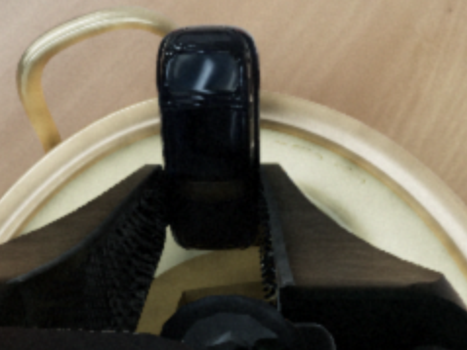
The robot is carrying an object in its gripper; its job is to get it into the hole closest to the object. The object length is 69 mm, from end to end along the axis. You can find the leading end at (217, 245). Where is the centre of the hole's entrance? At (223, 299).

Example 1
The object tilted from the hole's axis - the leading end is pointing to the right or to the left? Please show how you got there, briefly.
Leading end at (217, 245)
50 mm back along its center line: (210, 91)
If it were straight, that would be at (192, 87)
The difference has a component of 17.0 px to the right
At about 3.48 px/mm, that's 17.0 / 3.48 = 4.9 mm
Its tail end leans asin(4.9 / 50) = 6° that way, so its leading end points to the left
So: Left

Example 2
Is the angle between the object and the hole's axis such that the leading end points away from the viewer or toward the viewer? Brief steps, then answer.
If it were straight, the object would be seen about 63° from end-on
It's seen about 52° from end-on
Its tail end leans 63 - 52 = 11° toward the viewer, so its leading end points away from the viewer
So: Away

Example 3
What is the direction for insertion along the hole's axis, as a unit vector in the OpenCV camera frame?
[0.14, 0.99, 0.08]

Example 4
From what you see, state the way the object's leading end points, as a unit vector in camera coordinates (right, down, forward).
[0.01, 0.97, 0.25]

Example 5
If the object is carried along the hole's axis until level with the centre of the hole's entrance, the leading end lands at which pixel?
(225, 300)
